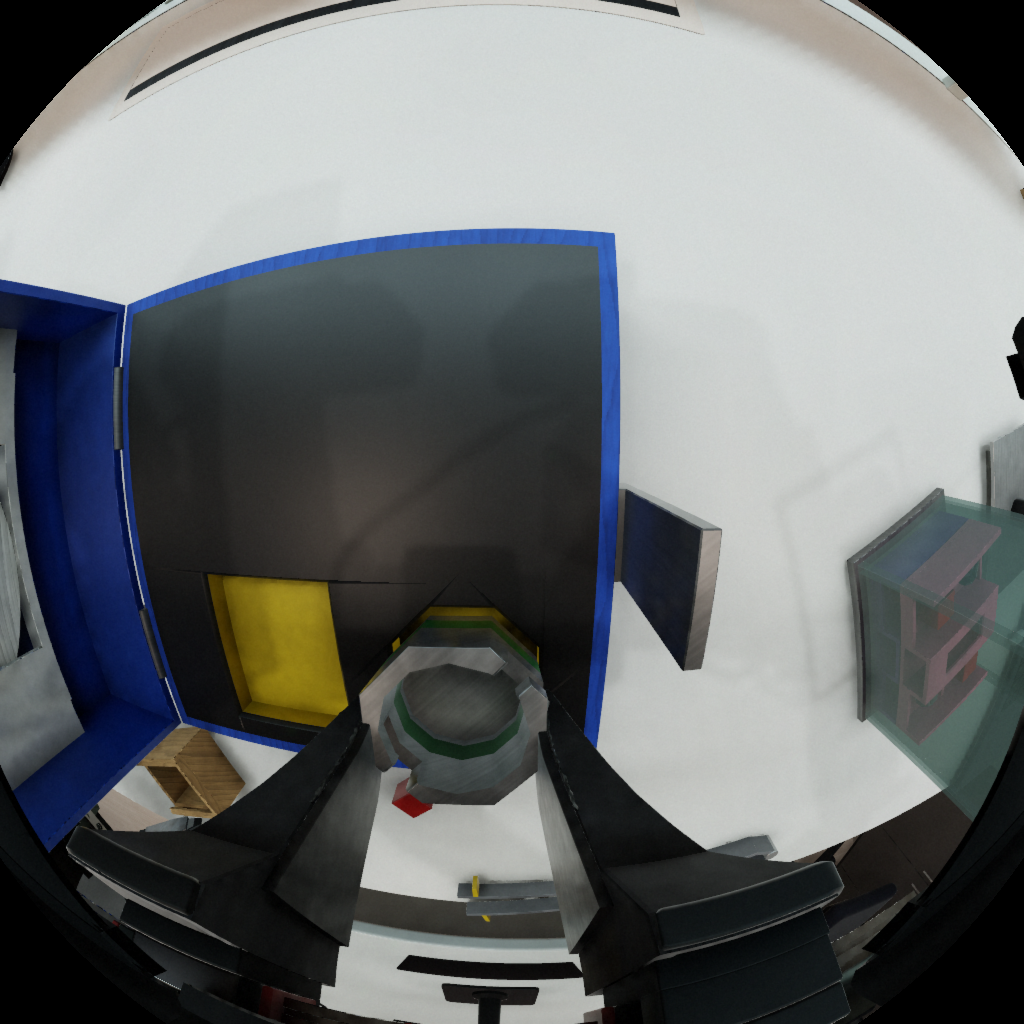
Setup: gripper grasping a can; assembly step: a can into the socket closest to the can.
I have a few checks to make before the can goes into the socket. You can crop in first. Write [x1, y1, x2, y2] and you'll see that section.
[320, 550, 590, 820]
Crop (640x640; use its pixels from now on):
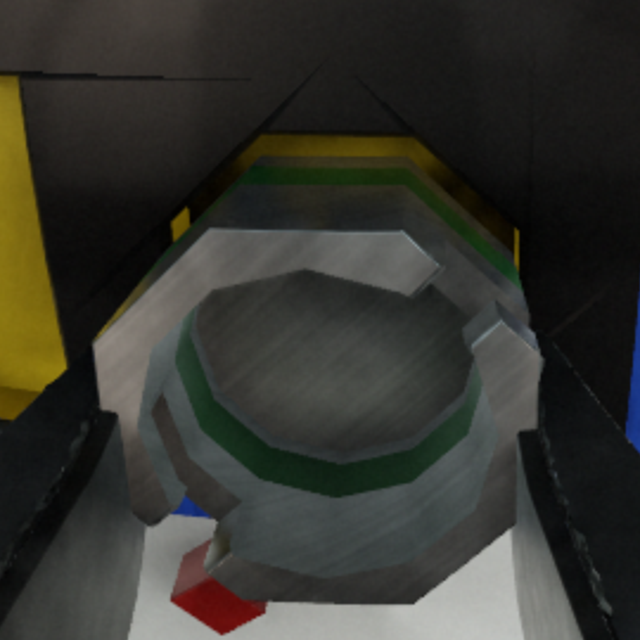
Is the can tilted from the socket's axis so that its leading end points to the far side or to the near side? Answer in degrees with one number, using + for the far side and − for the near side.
12
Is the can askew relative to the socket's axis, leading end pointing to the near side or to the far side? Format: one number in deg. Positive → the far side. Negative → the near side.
12
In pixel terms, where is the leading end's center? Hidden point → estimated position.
(339, 320)
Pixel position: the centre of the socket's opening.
(341, 297)
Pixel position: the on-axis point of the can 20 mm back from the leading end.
(324, 391)
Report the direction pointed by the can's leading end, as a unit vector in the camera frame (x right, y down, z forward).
[-0.03, 0.02, 1.00]
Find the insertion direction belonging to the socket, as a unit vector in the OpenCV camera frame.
[0.00, -0.18, 0.98]
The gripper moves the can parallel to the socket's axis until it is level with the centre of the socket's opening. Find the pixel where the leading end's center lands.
(343, 298)
